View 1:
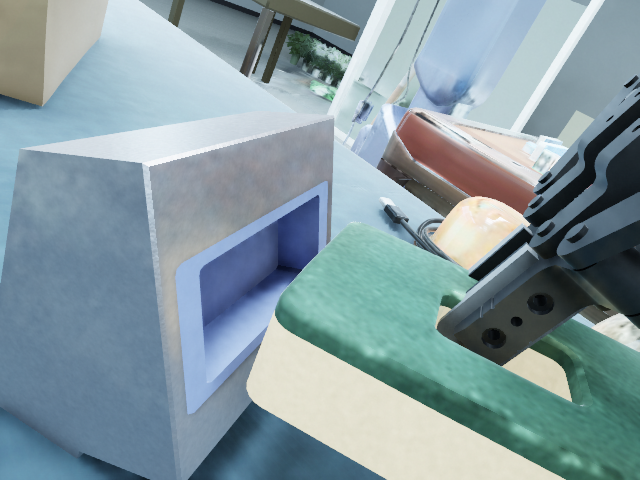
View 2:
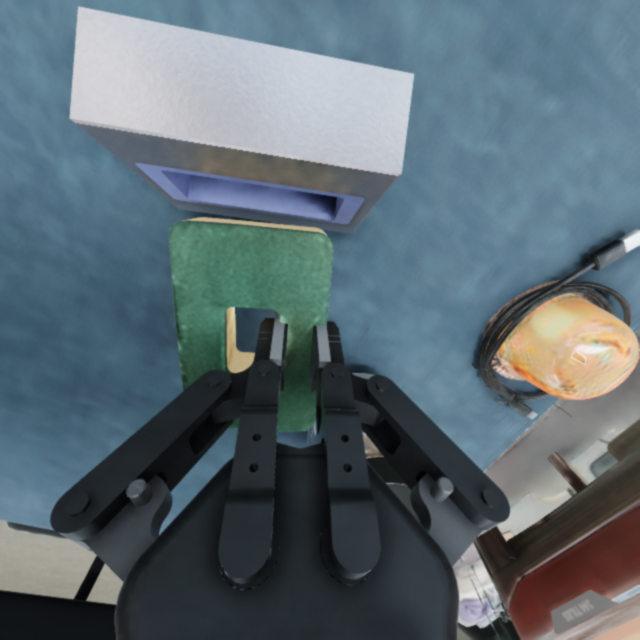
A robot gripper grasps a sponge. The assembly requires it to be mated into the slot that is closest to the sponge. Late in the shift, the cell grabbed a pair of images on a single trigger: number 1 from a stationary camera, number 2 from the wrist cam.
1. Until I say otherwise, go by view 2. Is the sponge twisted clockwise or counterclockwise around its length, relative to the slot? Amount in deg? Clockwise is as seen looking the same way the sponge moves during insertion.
clockwise, 1°
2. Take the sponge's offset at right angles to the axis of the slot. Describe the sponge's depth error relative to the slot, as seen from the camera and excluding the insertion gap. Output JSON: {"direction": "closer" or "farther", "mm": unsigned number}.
{"direction": "farther", "mm": 3}
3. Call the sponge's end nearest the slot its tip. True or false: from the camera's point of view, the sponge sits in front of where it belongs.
False
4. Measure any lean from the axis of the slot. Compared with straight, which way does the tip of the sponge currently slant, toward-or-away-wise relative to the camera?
Toward the camera
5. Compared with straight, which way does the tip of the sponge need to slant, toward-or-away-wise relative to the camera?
Away from the camera
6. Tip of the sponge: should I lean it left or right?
Right.
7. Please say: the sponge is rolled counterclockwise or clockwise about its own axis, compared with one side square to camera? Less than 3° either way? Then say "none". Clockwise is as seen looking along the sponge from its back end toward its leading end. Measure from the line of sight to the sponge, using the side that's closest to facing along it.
counterclockwise
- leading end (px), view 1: (304, 289)
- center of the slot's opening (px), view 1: (273, 272)
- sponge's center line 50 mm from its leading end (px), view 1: (461, 368)
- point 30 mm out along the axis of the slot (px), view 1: (368, 290)
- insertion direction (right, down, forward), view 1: [-0.93, -0.15, 0.34]
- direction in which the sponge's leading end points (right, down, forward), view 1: [-0.89, -0.43, 0.18]
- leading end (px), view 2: (257, 224)
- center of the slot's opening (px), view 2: (259, 198)
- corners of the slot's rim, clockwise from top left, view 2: (158, 169), (344, 198), (333, 220), (188, 199)
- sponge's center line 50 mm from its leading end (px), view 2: (256, 322)
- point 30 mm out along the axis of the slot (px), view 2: (252, 264)
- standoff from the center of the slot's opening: 10 mm
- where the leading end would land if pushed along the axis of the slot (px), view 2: (260, 201)
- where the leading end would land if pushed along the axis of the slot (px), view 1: (273, 282)
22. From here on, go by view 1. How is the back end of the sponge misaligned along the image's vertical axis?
Tilted down
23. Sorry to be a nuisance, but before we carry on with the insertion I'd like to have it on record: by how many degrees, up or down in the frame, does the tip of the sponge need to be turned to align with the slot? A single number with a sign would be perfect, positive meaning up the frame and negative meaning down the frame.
-15°
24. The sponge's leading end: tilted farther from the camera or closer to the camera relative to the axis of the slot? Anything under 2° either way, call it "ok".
closer
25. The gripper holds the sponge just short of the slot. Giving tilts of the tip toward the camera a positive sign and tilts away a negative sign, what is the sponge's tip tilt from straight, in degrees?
+11°
